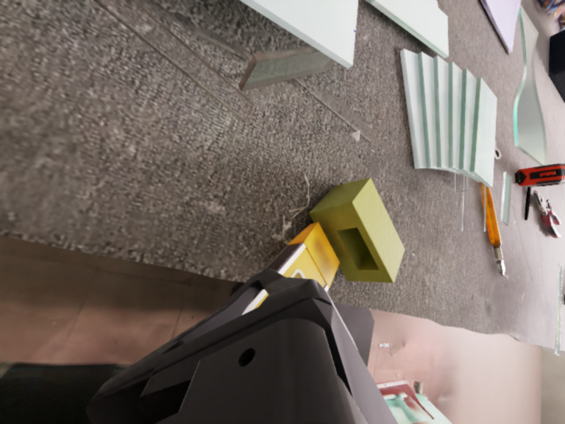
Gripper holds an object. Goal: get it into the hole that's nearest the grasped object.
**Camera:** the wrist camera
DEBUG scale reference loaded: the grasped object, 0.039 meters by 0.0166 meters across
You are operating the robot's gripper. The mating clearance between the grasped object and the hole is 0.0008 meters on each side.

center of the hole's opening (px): (357, 250)
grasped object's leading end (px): (325, 243)
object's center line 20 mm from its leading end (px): (314, 257)
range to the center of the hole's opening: 18.1 cm
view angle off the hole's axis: 46 degrees
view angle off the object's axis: 44 degrees
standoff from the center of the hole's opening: 9.2 mm
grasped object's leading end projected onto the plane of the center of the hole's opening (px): (330, 236)
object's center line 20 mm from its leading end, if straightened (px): (313, 259)

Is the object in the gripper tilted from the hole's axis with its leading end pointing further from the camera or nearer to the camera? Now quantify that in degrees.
4 degrees further

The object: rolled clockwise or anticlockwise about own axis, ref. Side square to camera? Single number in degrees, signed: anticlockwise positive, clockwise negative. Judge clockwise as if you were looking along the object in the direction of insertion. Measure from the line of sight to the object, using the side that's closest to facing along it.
-34
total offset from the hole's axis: 24.0 mm
